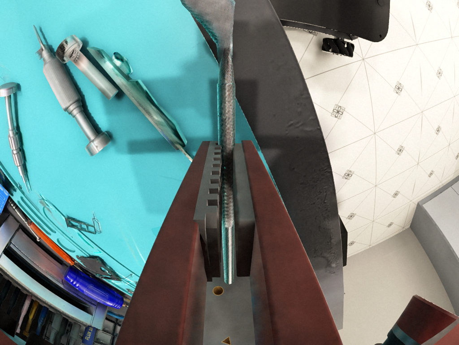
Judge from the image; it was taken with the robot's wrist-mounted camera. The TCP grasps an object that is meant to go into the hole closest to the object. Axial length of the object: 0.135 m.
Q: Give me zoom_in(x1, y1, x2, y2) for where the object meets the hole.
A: zoom_in(170, 240, 270, 340)
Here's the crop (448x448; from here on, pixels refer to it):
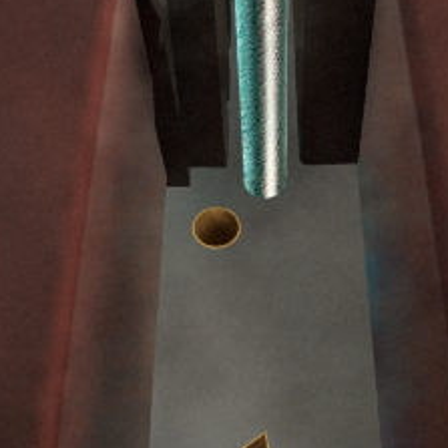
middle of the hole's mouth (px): (216, 227)
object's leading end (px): (265, 183)
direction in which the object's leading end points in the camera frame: [0.01, 0.88, 0.47]
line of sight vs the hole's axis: 22 deg
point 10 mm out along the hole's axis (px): (211, 200)
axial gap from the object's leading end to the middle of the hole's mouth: 15 mm
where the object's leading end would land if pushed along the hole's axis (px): (267, 226)
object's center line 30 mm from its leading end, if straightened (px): (259, 62)
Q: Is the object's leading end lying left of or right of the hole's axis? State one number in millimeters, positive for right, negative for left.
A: 7
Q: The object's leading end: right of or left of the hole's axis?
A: right
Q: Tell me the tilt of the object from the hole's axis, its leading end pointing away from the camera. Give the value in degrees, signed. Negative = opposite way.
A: -7
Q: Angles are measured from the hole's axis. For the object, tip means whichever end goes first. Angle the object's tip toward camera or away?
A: away
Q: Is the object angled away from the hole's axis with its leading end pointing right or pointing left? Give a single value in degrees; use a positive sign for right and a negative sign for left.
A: -1
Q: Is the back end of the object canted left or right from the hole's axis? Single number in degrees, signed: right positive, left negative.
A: 1
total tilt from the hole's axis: 7 deg
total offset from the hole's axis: 7 mm
